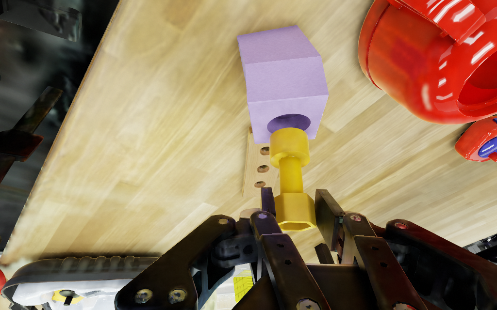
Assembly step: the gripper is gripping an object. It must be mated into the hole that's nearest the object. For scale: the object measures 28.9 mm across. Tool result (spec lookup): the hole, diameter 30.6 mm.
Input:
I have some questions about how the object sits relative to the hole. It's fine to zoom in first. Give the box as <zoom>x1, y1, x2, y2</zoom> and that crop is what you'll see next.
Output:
<zoom>220, 80, 420, 280</zoom>
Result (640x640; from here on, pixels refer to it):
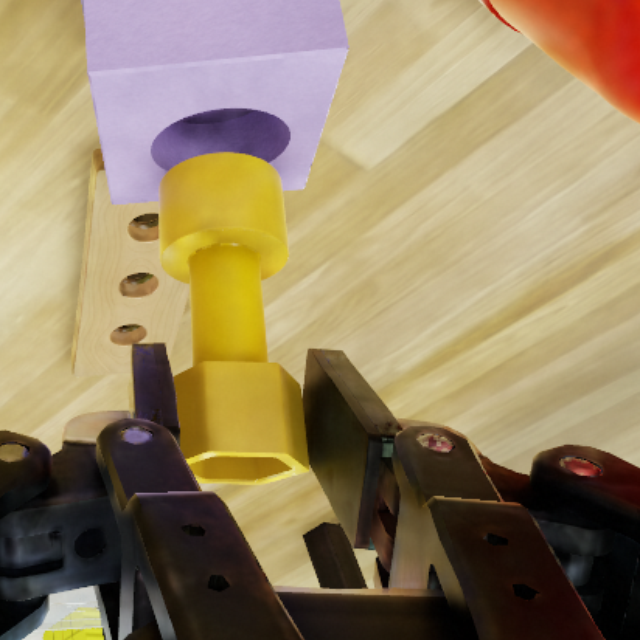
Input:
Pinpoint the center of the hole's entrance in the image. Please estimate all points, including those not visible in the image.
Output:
(219, 146)
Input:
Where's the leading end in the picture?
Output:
(219, 186)
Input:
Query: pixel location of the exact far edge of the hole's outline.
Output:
(223, 177)
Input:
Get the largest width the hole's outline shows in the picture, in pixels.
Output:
141 px
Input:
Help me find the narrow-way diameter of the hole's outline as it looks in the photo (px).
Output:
68 px
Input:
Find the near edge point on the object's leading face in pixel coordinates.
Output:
(215, 151)
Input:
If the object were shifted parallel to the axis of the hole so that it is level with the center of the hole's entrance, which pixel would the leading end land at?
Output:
(218, 178)
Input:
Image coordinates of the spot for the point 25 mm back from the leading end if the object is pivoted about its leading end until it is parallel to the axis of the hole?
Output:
(231, 286)
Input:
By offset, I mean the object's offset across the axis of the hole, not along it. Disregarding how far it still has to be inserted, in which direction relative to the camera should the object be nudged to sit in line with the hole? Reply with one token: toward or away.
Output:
toward
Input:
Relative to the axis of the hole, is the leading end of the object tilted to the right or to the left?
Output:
Right
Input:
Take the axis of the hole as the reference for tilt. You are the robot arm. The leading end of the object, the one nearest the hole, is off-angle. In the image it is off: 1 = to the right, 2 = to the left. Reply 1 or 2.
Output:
1
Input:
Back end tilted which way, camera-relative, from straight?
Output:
Toward the camera.
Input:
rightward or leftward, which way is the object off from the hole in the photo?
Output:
leftward
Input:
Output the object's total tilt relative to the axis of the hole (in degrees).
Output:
8 degrees
